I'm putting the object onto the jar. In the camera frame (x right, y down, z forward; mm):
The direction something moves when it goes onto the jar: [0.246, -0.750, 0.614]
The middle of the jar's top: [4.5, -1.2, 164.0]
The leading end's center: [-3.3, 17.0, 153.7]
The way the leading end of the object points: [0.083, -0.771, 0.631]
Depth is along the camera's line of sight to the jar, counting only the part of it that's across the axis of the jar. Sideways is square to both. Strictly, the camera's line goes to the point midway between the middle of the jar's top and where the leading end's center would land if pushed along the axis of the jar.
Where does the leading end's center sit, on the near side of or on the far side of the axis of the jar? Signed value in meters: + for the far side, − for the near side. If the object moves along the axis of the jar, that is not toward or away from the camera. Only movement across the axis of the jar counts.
0.0040

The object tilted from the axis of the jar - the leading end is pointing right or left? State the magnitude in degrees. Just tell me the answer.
9 degrees left

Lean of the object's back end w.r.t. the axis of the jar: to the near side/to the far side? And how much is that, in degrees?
2 degrees to the near side

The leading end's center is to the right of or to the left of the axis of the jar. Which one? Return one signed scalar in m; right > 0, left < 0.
-0.0019
